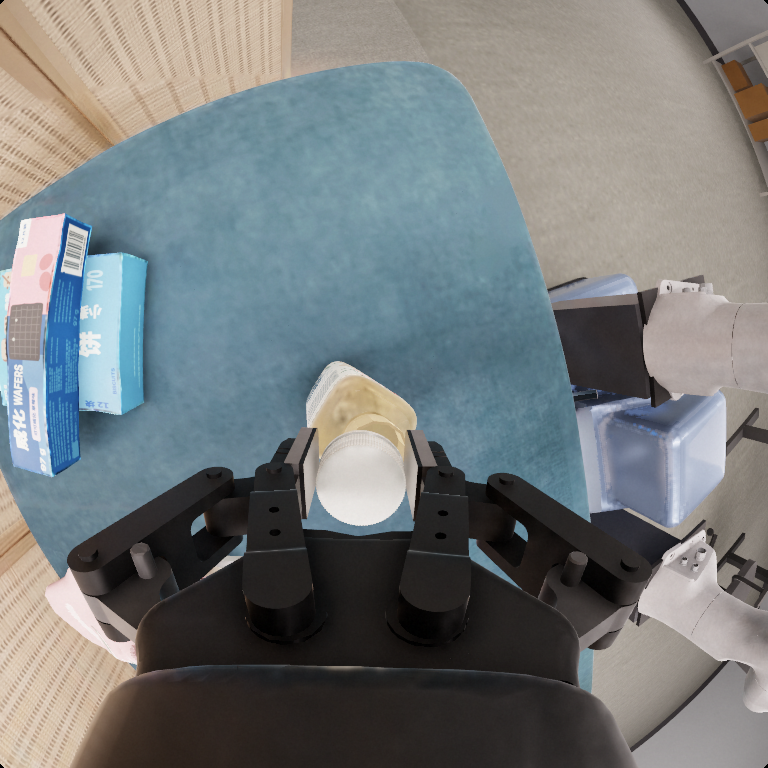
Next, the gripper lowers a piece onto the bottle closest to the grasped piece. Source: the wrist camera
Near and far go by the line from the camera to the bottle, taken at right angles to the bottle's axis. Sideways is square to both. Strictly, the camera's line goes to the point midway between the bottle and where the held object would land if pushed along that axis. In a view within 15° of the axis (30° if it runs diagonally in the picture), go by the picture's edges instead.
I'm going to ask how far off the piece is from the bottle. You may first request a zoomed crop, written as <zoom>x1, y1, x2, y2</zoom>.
<zoom>240, 380, 450, 590</zoom>
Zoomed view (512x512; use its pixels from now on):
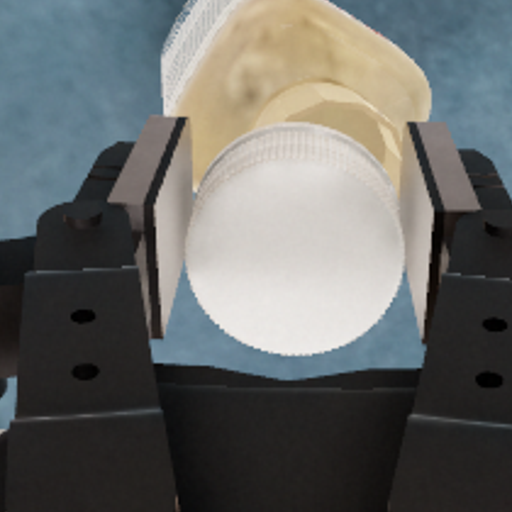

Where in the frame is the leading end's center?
(295, 221)

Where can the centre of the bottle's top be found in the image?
(334, 174)

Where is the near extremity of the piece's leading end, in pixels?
(246, 132)

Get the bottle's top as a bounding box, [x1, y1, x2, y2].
[258, 100, 407, 245]

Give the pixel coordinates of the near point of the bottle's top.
(299, 109)

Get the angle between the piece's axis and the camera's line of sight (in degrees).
20.1

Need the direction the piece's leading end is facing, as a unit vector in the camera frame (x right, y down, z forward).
[-0.05, -0.12, 0.99]

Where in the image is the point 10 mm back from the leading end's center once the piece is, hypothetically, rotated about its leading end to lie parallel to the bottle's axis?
(304, 241)

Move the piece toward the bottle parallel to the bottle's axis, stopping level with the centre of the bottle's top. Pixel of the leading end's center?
(278, 182)

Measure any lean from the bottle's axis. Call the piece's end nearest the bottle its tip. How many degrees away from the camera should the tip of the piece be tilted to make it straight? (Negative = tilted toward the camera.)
-4.4°

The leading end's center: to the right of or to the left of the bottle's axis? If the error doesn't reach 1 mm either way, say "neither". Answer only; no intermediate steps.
left

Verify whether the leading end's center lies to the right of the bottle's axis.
no

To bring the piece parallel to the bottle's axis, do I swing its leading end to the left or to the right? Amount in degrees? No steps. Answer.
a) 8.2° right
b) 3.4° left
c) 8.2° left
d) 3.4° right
c
